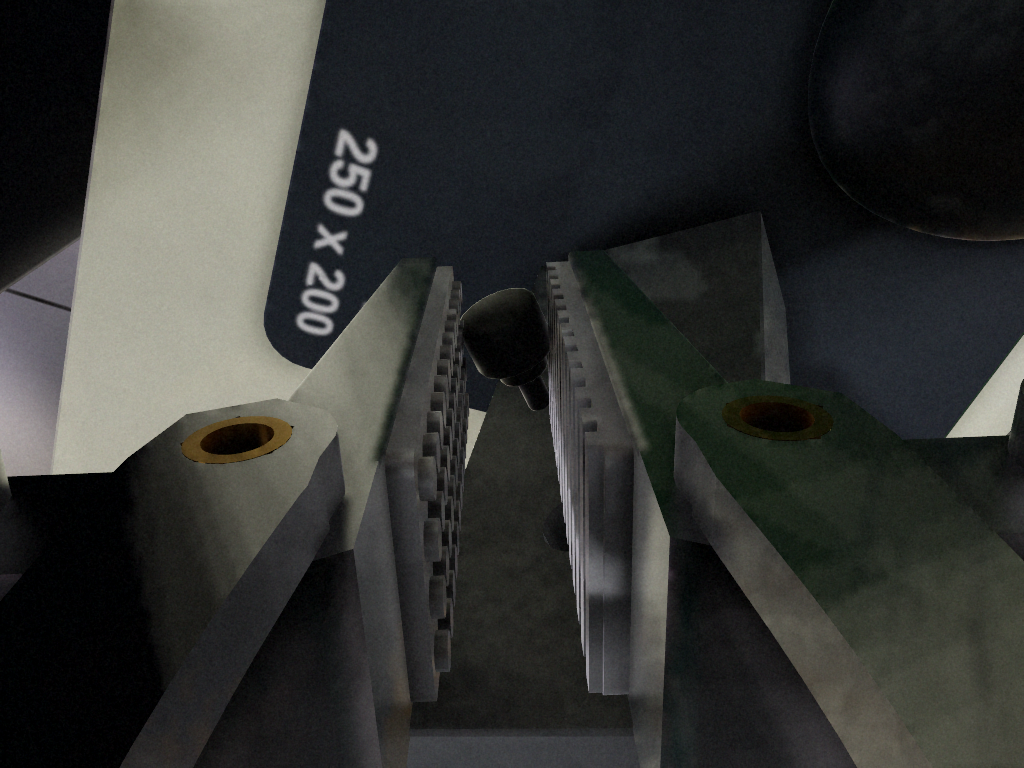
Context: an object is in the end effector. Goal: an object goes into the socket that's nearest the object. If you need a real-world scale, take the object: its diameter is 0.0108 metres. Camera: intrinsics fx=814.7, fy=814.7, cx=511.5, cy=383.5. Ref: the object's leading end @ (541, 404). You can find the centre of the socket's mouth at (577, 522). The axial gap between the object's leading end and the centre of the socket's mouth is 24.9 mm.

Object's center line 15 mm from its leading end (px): (498, 317)
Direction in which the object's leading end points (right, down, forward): [0.39, 0.76, 0.53]
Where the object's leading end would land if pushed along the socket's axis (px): (599, 525)
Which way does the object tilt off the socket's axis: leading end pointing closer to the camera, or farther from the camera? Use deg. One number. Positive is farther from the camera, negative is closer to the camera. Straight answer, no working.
0
